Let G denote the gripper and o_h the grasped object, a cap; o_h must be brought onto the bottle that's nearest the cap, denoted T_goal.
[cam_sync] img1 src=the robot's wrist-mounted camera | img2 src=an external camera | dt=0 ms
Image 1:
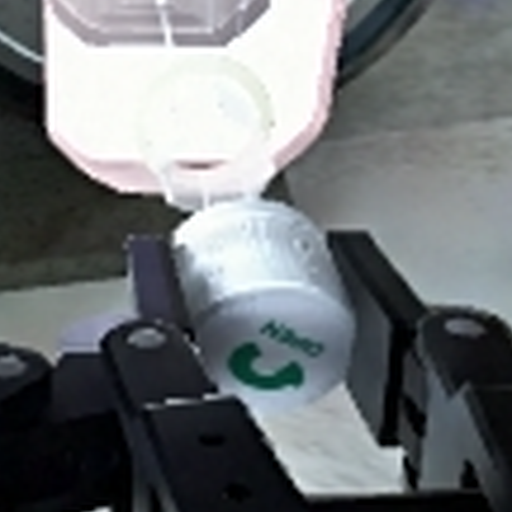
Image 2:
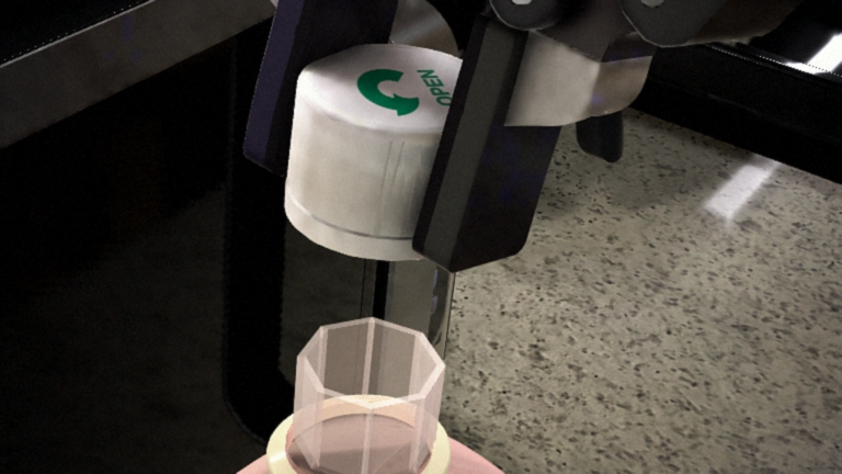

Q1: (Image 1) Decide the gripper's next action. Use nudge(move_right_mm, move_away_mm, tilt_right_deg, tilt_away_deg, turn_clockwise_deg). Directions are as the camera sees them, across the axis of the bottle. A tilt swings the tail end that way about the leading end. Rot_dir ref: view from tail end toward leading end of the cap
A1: nudge(-0.5, -2.0, -1, -1, 0)
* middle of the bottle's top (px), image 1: (215, 170)
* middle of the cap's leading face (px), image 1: (240, 268)
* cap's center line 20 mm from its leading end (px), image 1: (260, 343)
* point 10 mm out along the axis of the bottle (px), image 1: (221, 195)
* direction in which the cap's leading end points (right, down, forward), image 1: [-0.05, -0.56, 0.83]
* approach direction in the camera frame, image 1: [-0.03, -0.55, 0.83]
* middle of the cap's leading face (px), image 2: (385, 210)
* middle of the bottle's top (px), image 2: (371, 360)
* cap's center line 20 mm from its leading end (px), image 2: (397, 100)
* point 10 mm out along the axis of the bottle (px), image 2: (376, 313)
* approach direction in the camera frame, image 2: [-0.10, 0.84, 0.54]
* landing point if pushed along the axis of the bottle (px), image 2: (368, 368)
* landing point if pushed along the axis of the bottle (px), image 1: (219, 177)
